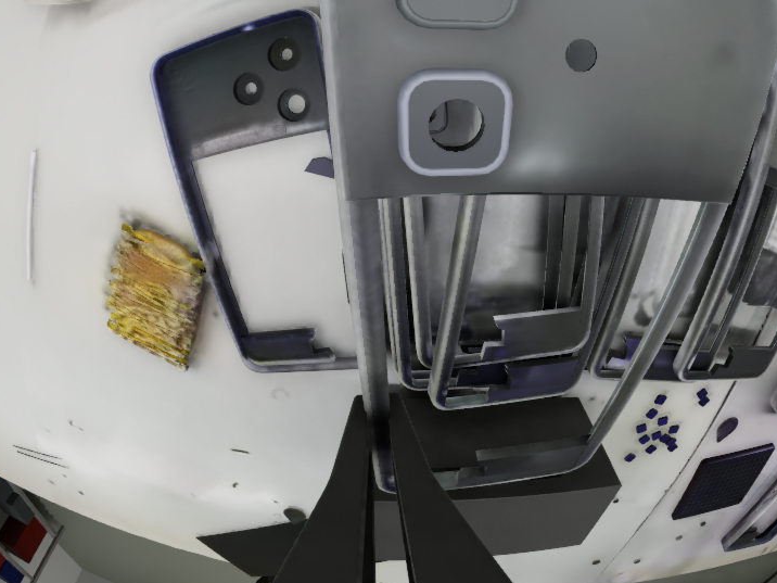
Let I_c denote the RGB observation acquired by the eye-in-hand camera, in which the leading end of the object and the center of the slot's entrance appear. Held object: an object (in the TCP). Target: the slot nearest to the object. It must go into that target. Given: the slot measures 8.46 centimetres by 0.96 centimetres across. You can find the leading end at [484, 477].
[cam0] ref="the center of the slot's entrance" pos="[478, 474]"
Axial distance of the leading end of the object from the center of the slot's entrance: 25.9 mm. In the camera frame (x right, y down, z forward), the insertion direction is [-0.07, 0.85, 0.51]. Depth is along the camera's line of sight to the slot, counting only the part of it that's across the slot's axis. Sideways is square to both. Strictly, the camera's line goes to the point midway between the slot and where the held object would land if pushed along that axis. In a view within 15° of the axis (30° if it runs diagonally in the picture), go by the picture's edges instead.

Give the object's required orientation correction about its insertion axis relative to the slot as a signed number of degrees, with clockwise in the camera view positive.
2°
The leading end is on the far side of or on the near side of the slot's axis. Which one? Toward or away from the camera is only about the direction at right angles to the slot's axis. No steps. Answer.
near side
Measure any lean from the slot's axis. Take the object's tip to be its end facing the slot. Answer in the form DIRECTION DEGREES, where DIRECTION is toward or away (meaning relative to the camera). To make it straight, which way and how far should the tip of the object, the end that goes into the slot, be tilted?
toward 13
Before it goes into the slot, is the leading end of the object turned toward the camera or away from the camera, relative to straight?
away
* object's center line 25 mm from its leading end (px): [494, 447]
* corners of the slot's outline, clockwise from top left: [387, 468], [557, 462], [563, 476], [387, 484]
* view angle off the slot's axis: 39°
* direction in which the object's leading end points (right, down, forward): [0.01, 0.72, 0.69]
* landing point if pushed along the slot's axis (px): [472, 512]
